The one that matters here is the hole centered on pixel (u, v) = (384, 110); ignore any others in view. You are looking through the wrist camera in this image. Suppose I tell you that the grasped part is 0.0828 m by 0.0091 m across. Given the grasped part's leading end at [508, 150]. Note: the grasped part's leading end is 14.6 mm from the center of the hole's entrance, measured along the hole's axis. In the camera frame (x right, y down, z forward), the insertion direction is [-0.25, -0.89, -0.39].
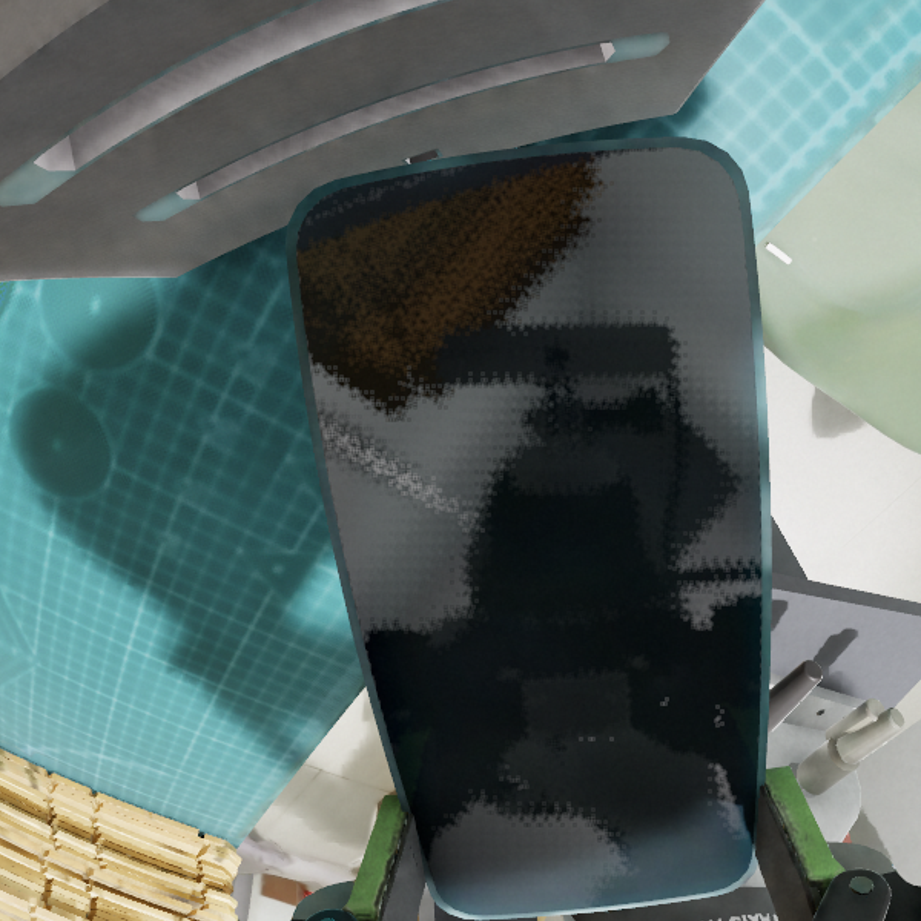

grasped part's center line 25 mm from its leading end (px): [522, 284]
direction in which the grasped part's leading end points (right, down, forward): [-0.10, -0.94, -0.33]
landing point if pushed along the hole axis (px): [487, 79]
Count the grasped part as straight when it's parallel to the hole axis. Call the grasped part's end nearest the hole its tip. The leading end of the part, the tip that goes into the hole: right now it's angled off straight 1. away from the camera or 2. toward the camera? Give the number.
1
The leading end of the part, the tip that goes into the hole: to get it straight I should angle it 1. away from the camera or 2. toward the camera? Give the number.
2
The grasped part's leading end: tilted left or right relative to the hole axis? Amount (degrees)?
9° right
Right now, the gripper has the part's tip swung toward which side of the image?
Right
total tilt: 10°
